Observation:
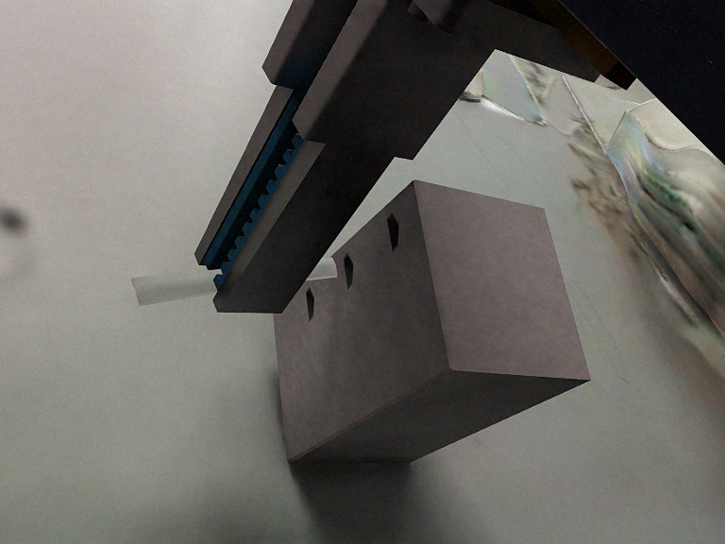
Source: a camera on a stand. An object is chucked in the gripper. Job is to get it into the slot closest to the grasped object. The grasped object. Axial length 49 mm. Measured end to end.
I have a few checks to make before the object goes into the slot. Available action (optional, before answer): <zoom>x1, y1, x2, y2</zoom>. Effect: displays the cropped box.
<zoom>280, 220, 380, 320</zoom>
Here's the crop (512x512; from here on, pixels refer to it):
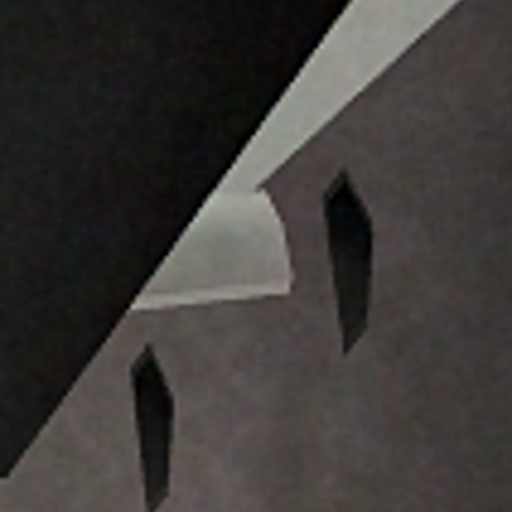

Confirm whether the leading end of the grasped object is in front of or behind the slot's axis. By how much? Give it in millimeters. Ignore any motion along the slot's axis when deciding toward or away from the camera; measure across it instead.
Behind, 2.6 mm

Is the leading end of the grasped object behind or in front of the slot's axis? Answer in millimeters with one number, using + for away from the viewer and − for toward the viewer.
+2.6

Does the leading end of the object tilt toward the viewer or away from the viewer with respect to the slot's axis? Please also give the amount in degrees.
Toward, 1°
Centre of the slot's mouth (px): (352, 253)
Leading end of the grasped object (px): (279, 238)
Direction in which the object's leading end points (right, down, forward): [0.86, -0.11, 0.49]
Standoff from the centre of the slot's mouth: 2.6 mm
